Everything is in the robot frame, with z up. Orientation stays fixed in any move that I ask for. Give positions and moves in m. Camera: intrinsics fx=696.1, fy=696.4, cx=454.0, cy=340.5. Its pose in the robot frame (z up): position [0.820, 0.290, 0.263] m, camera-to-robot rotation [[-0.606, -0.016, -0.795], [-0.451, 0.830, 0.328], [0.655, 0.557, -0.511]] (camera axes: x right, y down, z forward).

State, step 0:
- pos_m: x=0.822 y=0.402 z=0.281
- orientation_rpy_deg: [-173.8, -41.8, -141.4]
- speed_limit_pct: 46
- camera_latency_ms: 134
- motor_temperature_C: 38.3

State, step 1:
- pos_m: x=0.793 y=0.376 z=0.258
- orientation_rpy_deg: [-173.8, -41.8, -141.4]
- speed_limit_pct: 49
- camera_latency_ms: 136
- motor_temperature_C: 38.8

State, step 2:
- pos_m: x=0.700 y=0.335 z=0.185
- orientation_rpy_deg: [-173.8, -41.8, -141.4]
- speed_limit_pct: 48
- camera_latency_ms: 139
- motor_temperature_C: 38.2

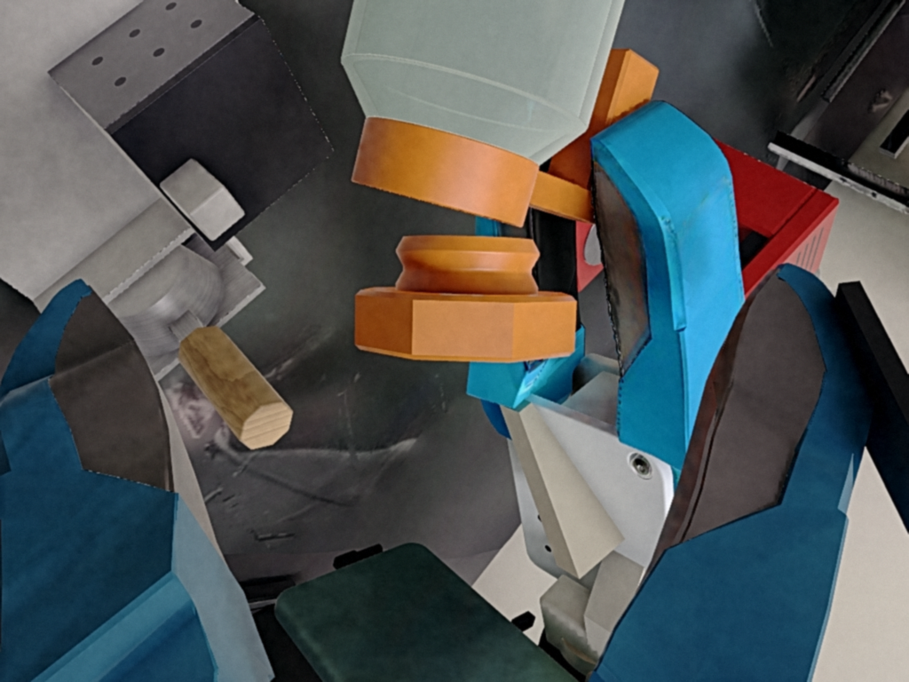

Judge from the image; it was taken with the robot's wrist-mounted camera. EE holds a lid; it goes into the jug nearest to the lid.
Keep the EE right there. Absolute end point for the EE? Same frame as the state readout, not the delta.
x=0.700 y=0.335 z=0.185
